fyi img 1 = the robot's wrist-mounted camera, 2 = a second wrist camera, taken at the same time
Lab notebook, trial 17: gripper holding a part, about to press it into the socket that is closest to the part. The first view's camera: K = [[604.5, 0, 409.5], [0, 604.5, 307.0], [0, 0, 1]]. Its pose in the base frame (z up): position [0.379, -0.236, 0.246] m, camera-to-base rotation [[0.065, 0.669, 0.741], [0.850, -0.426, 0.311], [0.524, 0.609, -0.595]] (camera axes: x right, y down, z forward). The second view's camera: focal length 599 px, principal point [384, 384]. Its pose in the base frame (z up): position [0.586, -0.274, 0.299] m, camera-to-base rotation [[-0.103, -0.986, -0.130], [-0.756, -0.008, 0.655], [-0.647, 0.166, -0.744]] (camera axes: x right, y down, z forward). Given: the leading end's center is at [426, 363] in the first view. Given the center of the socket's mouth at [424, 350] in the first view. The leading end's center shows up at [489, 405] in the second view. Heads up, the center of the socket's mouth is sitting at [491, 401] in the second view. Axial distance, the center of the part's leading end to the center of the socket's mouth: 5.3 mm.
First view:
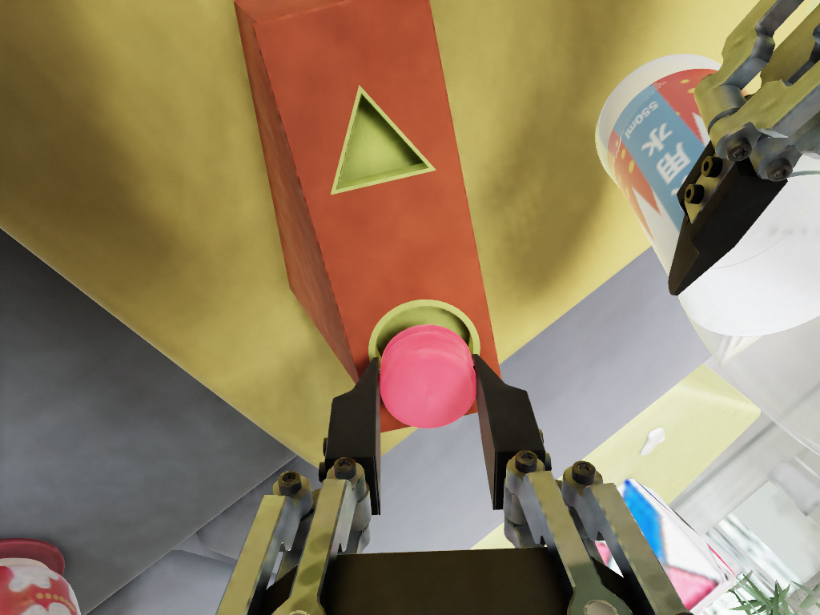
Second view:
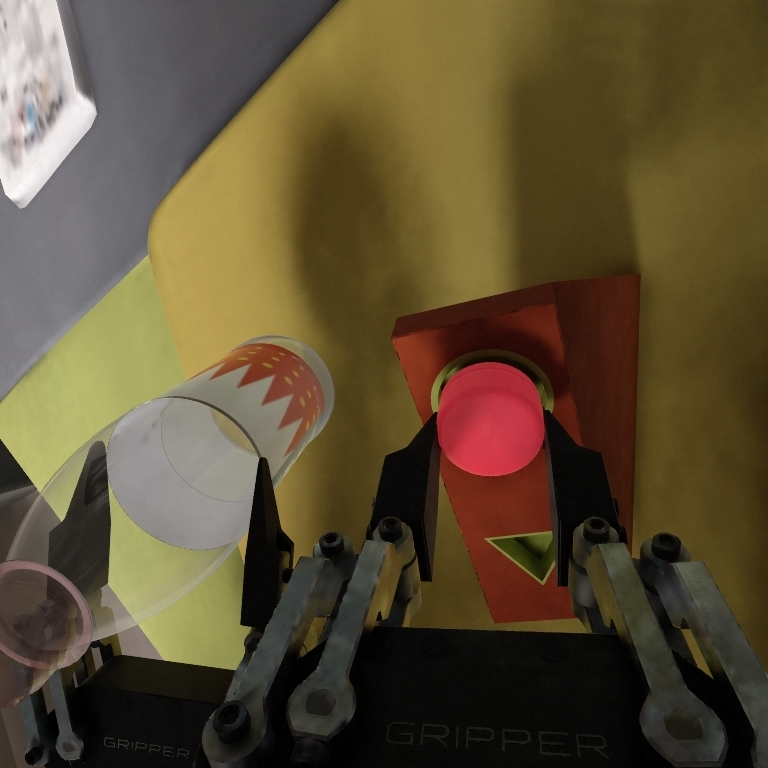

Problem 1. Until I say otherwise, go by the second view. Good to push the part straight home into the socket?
Not yet. Tilt the part's back end 4 deg further from the camera, pivoting on its leading end. Move the part 2.2 mm further from the camera. Then guide it straight in.
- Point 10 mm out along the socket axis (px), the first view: [426, 364]
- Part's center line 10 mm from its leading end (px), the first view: [427, 379]
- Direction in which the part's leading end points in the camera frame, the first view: [-0.03, -0.46, 0.89]
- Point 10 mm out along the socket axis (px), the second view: [491, 419]
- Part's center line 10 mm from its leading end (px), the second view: [489, 422]
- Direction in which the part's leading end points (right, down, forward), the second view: [0.16, -0.48, 0.86]
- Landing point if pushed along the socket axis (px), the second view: [489, 396]
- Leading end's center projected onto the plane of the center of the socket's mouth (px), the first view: [425, 356]
